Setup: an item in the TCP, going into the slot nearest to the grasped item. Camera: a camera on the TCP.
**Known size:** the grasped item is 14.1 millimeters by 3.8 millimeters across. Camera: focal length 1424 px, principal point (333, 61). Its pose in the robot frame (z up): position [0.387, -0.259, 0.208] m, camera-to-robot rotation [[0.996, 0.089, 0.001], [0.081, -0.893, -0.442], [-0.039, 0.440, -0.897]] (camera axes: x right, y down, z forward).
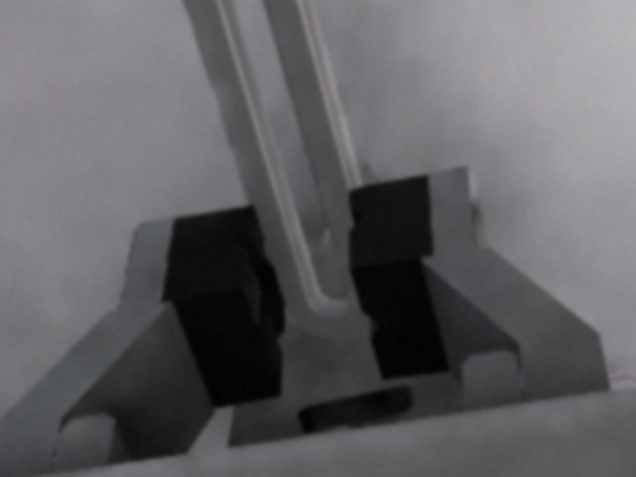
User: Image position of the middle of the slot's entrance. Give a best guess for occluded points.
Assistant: (354, 409)

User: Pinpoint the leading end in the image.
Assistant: (345, 335)

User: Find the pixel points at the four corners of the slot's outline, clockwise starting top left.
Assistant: (297, 407), (413, 383), (413, 410), (295, 435)

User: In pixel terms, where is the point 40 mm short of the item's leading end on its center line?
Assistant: (269, 76)

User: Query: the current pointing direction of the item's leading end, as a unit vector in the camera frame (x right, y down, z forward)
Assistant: [0.22, 0.84, 0.49]

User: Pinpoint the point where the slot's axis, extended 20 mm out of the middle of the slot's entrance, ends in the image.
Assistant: (308, 284)

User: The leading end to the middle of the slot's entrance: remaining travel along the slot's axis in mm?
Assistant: 8 mm

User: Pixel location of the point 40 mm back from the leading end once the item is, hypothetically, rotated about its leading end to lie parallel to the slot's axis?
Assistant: (247, 68)

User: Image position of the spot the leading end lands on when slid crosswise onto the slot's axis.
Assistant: (336, 361)

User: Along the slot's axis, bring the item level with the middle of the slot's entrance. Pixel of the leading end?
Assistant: (363, 382)

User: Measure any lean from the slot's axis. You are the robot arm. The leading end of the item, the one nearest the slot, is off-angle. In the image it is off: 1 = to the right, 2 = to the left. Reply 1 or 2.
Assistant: 2

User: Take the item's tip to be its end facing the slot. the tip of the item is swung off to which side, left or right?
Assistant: left

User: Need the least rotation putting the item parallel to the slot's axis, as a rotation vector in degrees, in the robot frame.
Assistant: [-4, -2, 4]

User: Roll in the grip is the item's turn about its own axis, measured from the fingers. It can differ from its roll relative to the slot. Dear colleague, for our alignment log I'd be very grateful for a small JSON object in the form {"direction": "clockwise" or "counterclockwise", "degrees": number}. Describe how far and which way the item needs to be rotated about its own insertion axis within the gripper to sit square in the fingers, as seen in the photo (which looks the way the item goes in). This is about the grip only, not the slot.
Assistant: {"direction": "counterclockwise", "degrees": 10}

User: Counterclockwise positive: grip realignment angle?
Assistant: +10°

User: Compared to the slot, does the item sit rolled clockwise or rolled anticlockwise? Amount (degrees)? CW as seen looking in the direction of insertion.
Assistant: clockwise, 10°

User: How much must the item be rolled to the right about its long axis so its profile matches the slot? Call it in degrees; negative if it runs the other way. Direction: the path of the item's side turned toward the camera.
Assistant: +10

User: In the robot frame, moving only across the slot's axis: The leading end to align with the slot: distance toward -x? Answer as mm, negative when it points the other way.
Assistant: +1

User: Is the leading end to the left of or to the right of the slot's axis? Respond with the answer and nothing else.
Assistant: right

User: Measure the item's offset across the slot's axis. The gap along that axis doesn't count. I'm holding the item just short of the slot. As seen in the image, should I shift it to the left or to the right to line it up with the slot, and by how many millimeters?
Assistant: To the left, 2 mm

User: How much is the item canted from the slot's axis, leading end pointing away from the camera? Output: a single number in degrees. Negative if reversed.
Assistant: +5

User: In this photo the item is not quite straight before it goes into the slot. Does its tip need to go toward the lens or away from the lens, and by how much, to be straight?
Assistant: Toward the lens, 5°

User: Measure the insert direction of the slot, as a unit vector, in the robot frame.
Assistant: [0.37, -0.93, 0.00]

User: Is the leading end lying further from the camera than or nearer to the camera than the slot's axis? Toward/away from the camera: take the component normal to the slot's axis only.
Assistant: further

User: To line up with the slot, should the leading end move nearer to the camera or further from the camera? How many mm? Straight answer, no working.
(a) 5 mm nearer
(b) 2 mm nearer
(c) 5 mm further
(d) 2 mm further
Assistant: a
